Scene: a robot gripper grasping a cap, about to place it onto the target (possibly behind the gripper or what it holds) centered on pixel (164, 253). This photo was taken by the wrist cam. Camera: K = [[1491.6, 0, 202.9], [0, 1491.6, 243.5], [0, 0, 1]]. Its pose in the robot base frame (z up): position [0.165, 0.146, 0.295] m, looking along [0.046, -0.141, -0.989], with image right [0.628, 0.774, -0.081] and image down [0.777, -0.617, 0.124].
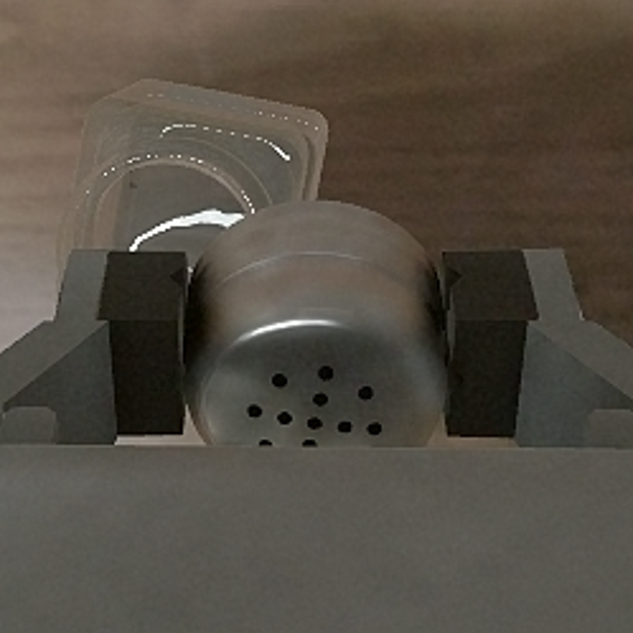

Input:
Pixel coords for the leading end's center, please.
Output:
[313, 308]

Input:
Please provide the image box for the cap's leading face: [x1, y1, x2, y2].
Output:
[186, 200, 441, 406]

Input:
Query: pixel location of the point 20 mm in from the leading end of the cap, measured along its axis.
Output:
[314, 409]

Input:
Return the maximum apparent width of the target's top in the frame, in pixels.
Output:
220 px

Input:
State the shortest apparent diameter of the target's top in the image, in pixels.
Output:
213 px

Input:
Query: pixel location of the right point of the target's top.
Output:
[274, 254]

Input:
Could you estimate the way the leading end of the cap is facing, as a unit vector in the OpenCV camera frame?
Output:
[0.06, -0.55, 0.83]

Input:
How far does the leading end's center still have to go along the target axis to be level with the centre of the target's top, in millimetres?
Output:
Unclear from nearly end-on: about 8 to 29 mm. A look from the side would settle it.

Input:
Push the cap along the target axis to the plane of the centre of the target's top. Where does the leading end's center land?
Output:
[314, 292]

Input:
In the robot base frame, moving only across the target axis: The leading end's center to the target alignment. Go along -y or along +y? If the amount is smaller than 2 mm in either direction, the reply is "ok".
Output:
-y

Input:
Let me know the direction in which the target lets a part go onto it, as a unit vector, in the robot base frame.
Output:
[0.00, 0.00, -1.00]

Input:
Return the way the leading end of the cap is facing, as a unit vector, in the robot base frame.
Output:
[-0.36, 0.27, -0.89]

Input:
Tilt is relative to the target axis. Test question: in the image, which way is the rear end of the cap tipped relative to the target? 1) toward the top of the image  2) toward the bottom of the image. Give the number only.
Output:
2

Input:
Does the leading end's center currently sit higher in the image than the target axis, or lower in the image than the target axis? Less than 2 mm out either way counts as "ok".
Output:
lower

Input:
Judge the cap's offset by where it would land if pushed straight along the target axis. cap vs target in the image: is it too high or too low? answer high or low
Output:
low

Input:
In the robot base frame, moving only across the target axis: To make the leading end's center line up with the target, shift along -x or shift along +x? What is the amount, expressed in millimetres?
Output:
-x, 17.0 mm

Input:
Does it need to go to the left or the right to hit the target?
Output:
left
